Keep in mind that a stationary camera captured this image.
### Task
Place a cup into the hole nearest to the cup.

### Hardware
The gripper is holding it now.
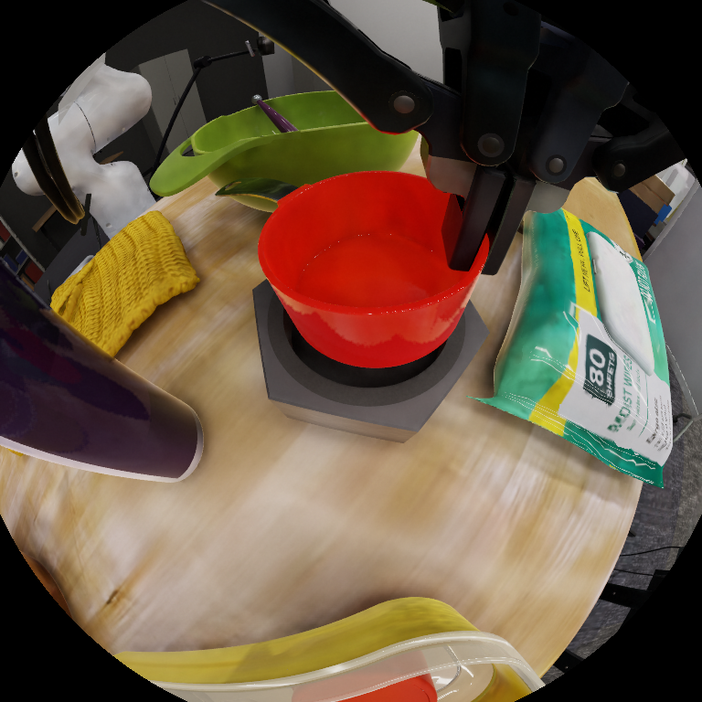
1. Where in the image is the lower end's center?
[376, 289]
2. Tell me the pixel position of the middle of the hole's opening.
[367, 306]
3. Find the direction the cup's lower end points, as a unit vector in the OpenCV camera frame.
[0.11, 0.45, 0.89]
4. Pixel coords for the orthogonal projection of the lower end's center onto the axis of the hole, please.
[368, 285]
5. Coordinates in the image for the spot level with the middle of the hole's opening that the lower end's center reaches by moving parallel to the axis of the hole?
[374, 309]
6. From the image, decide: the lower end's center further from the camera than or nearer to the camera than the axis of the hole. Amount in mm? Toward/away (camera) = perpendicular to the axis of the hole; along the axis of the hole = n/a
nearer, 1.6 mm
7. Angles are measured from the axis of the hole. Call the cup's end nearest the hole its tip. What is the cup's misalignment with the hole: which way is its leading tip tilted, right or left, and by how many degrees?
Right, 5 degrees
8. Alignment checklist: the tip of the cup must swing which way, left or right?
left
